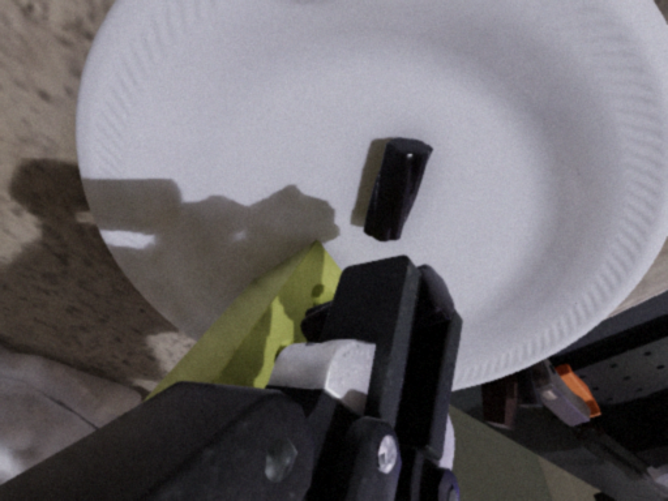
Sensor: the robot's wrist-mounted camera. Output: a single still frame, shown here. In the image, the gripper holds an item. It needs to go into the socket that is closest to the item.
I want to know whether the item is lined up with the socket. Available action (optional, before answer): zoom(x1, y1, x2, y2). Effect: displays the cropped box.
zoom(250, 230, 480, 460)
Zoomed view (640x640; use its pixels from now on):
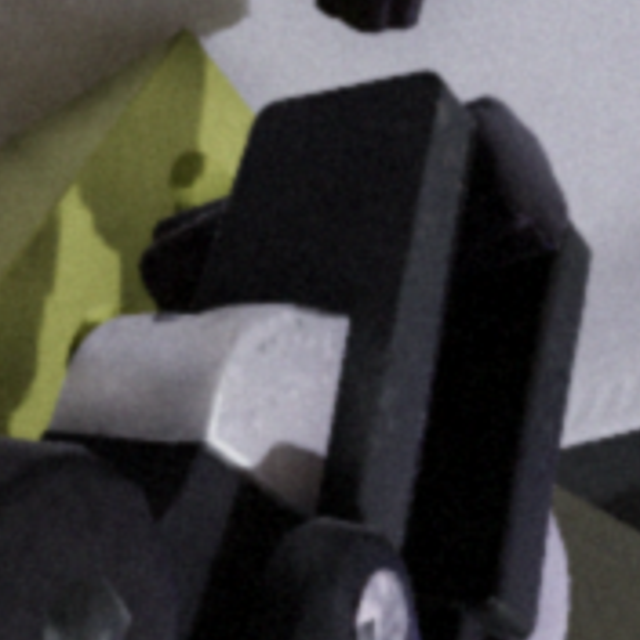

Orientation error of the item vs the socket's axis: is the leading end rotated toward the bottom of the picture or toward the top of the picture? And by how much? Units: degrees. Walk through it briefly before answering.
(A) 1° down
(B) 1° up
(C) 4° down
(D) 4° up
Leading end at [183, 285]
30 mm back along its center line: [416, 200]
If it were straight, that would be at [408, 181]
The difference has a component of 20.5 px toward the bottom of the picture
At about 10.3 px/mm, that's 20.5 / 10.3 = 2.0 mm
Its rear end leans asin(2.0 / 30) = 4° that way, so its leading end points toward the top of the picture
Answer: D

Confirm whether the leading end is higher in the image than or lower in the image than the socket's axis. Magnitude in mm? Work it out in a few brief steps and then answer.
Leading end at [183, 285], socket at [128, 378]
Gap along the axis ≈ 9.7 mm
Pushed straight in, it lands at [123, 313]
Its miss has a component of 62.0 px toward the top of the picture
Scale that way ≈ 8.84 px/mm
Offset = 62.0 / 8.84 = 7.0 mm
Answer: Higher, 7.0 mm

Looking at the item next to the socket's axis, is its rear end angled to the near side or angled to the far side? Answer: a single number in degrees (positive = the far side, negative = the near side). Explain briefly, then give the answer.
Leading end at [183, 285]
30 mm back along its center line: [416, 200]
If it were straight, that would be at [408, 181]
The difference has a component of 0.9 px to the near side
At about 3.74 px/mm, that's 0.9 / 3.74 = 0.2 mm
Its rear end leans asin(0.2 / 30) = 0° that way
Answer: 0

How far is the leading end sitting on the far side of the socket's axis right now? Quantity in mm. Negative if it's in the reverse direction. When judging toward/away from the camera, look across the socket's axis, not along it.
3.3

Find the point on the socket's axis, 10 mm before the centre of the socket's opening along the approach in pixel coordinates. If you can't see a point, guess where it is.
[194, 351]

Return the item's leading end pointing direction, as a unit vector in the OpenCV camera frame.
[-0.79, 0.40, 0.48]

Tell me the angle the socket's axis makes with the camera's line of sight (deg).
49°
